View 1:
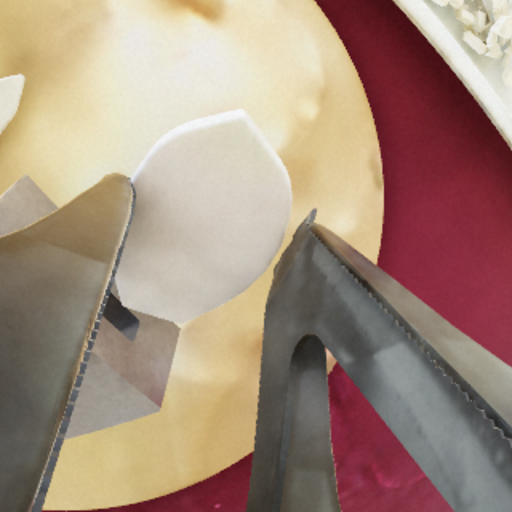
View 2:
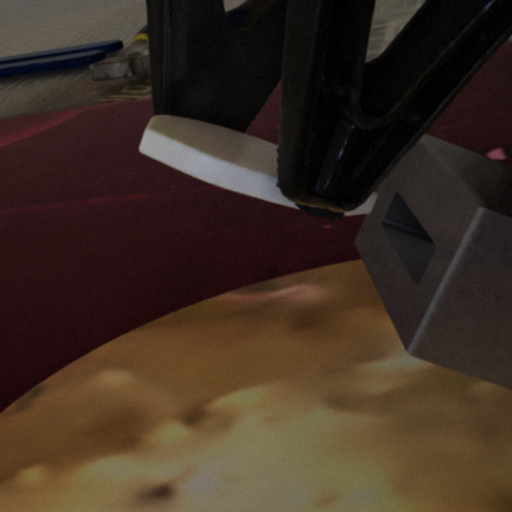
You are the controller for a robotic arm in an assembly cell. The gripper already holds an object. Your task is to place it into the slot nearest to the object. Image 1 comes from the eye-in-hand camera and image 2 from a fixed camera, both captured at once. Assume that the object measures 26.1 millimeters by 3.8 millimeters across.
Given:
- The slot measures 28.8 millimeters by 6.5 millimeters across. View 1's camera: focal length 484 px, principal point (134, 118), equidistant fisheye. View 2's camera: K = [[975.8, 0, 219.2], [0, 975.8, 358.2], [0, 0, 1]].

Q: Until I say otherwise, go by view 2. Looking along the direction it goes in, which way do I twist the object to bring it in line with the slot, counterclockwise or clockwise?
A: Twist it 1.8° clockwise.
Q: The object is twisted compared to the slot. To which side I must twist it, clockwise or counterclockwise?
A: Clockwise
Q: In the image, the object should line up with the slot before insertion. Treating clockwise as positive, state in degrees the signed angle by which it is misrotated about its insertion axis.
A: -1.8°
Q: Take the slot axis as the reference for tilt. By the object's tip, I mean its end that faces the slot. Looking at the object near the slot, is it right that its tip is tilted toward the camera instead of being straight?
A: No
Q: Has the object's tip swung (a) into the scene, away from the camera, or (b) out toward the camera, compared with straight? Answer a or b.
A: a
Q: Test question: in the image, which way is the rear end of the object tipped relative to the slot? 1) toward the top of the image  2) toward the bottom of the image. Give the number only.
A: 2
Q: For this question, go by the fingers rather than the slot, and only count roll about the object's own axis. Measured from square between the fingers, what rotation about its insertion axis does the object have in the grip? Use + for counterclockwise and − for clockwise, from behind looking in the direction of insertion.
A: -4.6°
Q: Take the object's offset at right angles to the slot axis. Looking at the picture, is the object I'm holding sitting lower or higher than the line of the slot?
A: higher
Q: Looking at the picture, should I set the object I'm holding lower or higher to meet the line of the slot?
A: lower
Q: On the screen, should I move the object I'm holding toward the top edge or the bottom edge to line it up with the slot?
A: bottom
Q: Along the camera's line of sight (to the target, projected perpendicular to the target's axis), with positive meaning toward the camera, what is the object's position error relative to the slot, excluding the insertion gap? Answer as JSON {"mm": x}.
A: {"mm": -10.3}
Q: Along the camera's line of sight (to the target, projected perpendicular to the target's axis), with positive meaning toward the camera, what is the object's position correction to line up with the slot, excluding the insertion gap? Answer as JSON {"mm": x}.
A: {"mm": 10.3}
